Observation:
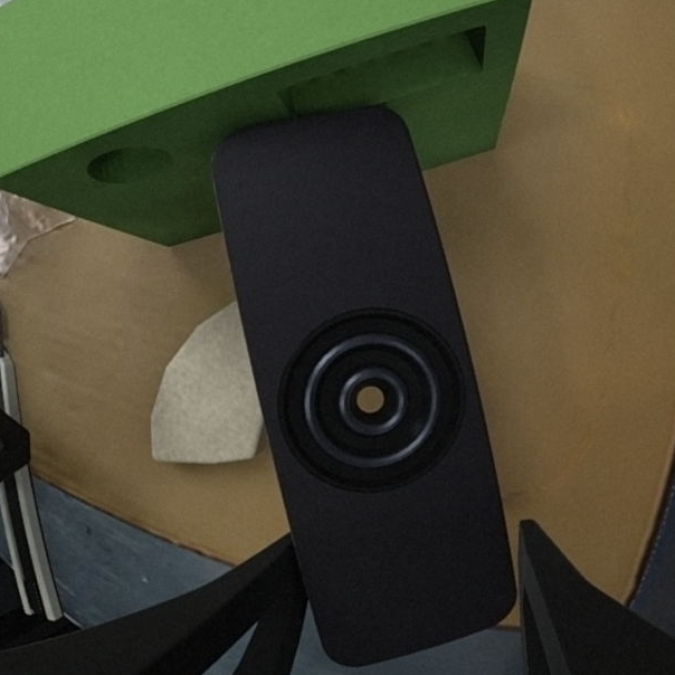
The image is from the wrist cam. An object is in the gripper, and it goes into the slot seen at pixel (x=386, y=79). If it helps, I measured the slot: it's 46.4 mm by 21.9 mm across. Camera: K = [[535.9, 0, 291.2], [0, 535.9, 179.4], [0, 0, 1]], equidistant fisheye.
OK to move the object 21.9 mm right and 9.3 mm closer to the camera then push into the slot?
Not yet. Twist the object 16° counterclockwise, as seen from its tail end. Then make that move, and push it straight in.

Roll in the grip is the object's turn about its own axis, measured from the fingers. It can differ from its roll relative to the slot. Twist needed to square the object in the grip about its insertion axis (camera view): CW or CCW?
CCW

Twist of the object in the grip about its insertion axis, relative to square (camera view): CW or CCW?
CW

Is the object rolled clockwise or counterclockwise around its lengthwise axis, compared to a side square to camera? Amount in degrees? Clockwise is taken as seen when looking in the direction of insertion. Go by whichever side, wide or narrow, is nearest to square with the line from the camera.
clockwise, 7°
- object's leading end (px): (302, 130)
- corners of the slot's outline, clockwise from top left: (273, 91), (487, 23), (482, 71), (300, 128)
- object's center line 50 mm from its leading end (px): (354, 342)
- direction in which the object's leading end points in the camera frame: [-0.22, -0.93, 0.29]
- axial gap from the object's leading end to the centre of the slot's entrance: 2.0 mm
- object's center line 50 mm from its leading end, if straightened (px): (355, 341)
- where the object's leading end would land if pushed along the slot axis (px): (300, 123)
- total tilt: 2°
